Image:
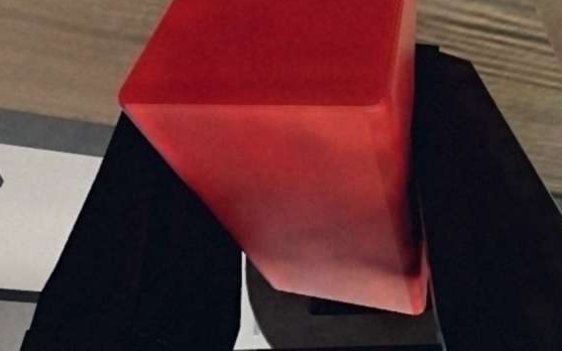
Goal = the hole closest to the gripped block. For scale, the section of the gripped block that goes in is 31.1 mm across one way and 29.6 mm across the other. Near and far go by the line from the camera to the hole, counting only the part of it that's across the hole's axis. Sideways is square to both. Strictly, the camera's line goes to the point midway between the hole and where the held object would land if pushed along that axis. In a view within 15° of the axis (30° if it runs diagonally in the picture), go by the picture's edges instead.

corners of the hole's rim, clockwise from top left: [303, 204], [415, 192], [435, 310], [305, 316]
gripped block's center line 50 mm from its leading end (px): [290, 71]

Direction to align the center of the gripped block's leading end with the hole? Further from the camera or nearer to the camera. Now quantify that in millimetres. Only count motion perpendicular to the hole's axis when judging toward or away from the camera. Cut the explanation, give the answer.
further, 3.9 mm

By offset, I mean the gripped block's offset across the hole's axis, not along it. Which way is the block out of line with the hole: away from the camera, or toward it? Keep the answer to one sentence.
It is out of line toward the camera.
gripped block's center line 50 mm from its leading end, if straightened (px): [289, 101]

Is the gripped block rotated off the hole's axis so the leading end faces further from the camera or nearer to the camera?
nearer
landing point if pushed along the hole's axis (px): [369, 264]

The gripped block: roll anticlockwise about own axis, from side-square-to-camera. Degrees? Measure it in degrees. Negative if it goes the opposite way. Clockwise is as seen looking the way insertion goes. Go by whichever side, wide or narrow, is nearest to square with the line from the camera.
-29
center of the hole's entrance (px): [362, 251]

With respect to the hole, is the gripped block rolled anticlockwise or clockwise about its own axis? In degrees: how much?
clockwise, 13 degrees
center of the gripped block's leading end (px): [354, 233]

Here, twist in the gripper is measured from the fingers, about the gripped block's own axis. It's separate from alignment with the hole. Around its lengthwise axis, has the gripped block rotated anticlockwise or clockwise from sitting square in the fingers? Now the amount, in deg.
clockwise, 13 degrees
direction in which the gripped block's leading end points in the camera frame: [0.29, 0.62, 0.73]
